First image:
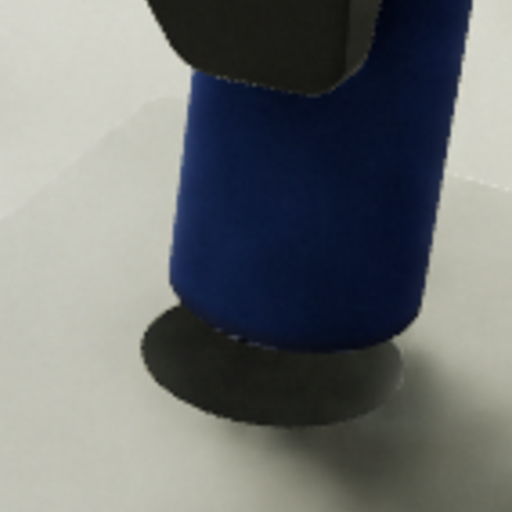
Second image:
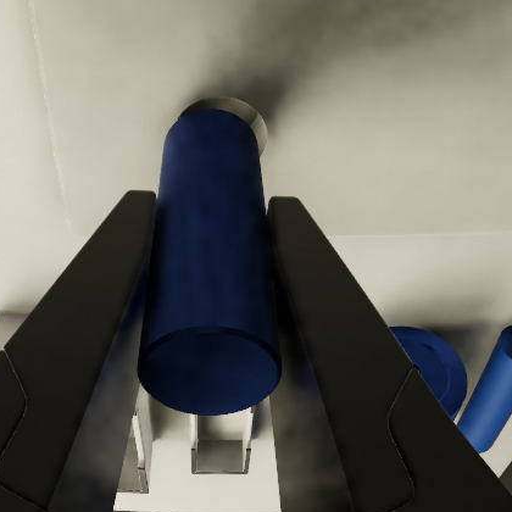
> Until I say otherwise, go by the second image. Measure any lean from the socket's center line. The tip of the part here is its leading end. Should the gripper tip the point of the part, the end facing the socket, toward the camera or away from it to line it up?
Toward the camera

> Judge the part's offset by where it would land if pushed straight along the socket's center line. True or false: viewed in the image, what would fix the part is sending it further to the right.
True

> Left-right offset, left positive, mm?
2 mm
